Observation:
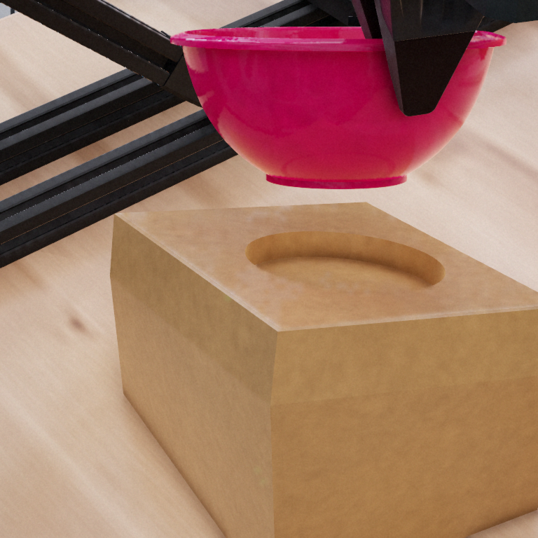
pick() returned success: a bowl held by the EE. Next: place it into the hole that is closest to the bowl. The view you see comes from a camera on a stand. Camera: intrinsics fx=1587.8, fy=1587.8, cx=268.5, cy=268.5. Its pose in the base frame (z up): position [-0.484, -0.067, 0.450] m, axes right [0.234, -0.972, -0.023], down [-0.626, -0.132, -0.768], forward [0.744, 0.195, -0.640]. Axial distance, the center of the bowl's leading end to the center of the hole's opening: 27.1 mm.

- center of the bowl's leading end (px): (336, 179)
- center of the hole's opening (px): (345, 260)
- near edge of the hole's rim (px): (342, 290)
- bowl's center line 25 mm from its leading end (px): (336, 109)
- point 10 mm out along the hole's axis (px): (348, 233)
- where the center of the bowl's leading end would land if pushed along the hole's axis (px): (328, 252)
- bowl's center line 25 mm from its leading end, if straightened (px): (343, 110)
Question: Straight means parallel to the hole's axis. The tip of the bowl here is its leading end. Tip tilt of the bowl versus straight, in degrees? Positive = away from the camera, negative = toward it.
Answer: -6°
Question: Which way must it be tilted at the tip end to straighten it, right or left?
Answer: left
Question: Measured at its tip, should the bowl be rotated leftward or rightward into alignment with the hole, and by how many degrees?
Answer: Leftward, 6°
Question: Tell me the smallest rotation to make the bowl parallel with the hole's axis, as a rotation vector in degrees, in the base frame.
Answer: [6, -5, -3]
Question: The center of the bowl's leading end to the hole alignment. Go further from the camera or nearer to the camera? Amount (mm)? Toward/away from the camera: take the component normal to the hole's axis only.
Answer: nearer, 8 mm
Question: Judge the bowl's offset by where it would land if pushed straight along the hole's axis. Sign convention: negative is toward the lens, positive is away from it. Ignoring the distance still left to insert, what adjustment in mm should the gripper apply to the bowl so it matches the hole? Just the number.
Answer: -8
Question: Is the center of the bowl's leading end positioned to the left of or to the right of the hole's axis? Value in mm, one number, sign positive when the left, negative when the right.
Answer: 6
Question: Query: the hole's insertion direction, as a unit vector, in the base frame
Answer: [-0.40, 0.02, -0.92]
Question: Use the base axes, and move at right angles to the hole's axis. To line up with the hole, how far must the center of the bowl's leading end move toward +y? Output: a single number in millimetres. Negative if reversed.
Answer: -7
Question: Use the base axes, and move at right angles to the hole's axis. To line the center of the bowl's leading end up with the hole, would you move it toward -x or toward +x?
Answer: -x
